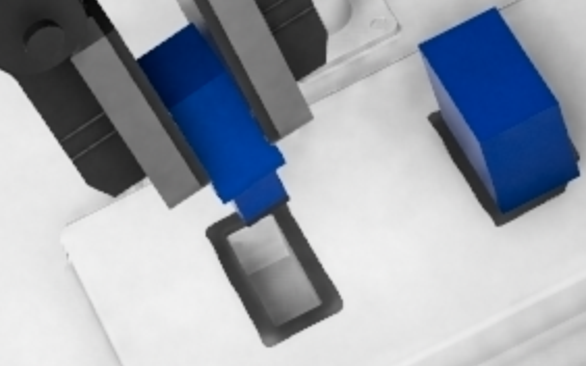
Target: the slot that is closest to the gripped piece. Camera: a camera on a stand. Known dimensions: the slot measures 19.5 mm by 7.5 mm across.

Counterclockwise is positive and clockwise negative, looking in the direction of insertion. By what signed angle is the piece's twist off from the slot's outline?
+7°
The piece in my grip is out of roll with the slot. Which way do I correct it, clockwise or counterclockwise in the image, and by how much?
Clockwise, by 7°.
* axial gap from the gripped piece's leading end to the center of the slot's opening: 23.2 mm
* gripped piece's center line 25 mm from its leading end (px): [182, 70]
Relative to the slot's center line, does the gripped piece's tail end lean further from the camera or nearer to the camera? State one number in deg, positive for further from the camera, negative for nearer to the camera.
-6
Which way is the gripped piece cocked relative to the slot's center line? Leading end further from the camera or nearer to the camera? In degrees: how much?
further, 6°
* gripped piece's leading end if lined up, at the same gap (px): [229, 166]
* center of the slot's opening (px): [272, 267]
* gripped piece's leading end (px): [236, 168]
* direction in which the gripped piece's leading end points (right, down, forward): [0.29, 0.52, 0.81]
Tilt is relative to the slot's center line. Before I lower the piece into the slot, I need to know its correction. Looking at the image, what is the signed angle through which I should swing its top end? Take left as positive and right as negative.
-3°
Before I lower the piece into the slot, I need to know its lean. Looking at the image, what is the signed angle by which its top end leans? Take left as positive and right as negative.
3°
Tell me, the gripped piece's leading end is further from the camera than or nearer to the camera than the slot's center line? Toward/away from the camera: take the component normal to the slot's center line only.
nearer
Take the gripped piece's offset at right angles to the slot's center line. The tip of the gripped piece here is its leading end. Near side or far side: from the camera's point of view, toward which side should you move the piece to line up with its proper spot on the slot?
Far side
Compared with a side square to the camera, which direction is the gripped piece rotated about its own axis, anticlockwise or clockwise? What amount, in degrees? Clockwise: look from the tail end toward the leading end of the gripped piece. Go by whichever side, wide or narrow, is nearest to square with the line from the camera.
anticlockwise, 7°
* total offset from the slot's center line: 1.1 mm
